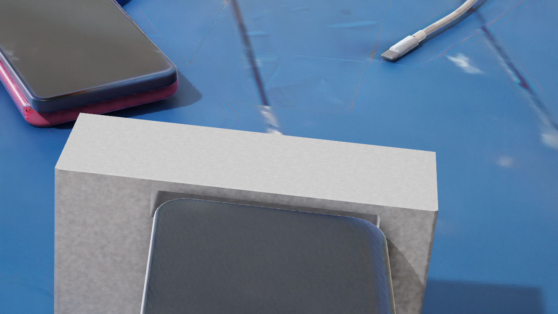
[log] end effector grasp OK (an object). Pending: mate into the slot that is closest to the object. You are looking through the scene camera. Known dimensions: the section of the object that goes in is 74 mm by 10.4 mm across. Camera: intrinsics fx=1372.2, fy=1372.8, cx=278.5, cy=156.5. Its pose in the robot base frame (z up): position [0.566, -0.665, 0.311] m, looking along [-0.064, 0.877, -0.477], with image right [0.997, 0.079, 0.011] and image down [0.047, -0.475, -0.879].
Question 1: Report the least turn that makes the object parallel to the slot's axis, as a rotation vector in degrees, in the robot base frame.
[-2, 0, -5]

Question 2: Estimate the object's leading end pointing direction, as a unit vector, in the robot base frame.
[-0.08, 1.00, 0.04]

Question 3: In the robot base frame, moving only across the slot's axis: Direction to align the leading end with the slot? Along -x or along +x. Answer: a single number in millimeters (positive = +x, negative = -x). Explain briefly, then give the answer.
Move right ≈ -1.8 mm, along [0.99, 0.00, -0.14]
Move to the far side ≈ 1.0 mm, along [-0.14, 0.00, -0.99]
x: -1.8 × 0.99 + 1.0 × -0.14 = -1.9 mm
Answer: -1.9

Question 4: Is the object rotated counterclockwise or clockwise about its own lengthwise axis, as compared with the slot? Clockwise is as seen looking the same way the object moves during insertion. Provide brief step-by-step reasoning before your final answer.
Across its leading end, its midline runs from (172, 208) to (364, 230)
Matched to the slot, that would run from (172, 212) to (365, 225)
So it's rolled about 3° clockwise
Answer: Clockwise

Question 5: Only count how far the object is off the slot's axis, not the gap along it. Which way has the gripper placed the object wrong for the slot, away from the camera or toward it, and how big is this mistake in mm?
Toward the camera, 1.0 mm.

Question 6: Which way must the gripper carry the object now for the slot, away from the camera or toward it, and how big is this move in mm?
Away from the camera, 1.0 mm.

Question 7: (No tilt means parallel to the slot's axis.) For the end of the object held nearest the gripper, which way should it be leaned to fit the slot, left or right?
left

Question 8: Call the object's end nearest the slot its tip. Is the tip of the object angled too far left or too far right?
Too far left
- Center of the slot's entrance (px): (264, 216)
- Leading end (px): (269, 219)
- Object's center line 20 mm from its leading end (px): (269, 254)
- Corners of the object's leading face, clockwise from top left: (174, 194), (367, 216), (362, 243), (171, 221)
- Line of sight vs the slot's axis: 31°
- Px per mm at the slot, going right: 3.1
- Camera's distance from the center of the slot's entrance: 44.7 cm
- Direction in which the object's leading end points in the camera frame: [0.00, -0.51, 0.86]
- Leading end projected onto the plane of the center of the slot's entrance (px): (270, 215)
